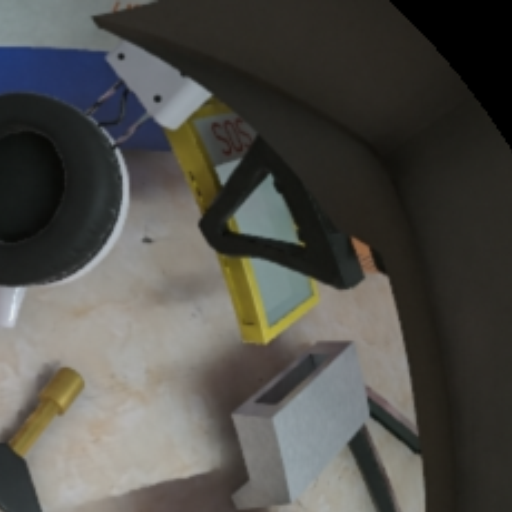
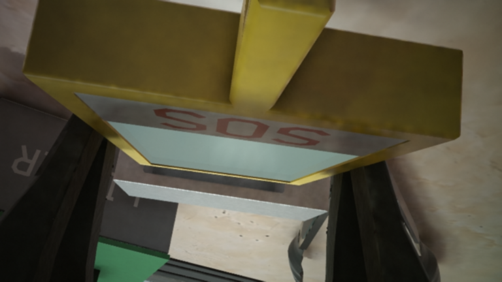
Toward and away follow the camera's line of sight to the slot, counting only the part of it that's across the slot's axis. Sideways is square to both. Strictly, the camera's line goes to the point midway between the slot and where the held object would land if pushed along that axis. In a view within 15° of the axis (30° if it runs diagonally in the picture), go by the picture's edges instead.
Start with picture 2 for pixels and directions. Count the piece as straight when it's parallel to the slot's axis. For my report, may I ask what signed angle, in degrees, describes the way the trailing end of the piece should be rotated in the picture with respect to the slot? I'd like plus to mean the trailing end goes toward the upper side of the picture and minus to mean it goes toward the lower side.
+6°
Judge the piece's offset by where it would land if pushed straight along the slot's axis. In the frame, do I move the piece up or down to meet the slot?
up
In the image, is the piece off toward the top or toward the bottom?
Bottom
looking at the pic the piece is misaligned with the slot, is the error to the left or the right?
to the right
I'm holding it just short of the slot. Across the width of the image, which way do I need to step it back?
To the left.
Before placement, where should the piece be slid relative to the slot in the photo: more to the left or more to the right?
It should be slid more to the left.
